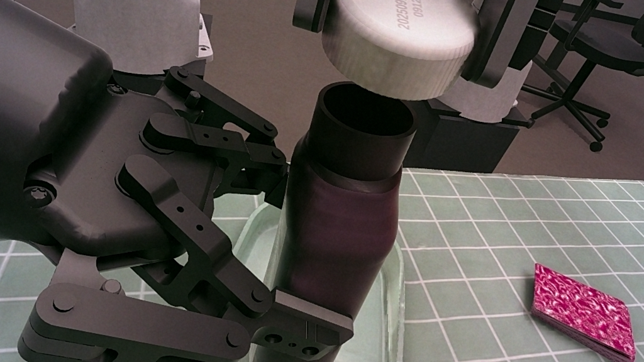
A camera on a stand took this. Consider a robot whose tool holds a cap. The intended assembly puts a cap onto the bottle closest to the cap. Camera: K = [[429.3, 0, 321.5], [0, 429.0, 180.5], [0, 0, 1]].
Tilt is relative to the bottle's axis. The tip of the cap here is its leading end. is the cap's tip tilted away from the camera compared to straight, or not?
yes

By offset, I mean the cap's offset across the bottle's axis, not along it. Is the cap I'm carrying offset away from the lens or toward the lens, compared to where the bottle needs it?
It's offset toward the lens.

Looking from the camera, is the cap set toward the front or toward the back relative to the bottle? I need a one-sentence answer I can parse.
It is set toward the front.

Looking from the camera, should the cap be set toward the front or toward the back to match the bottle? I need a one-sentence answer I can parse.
It should be set toward the back.
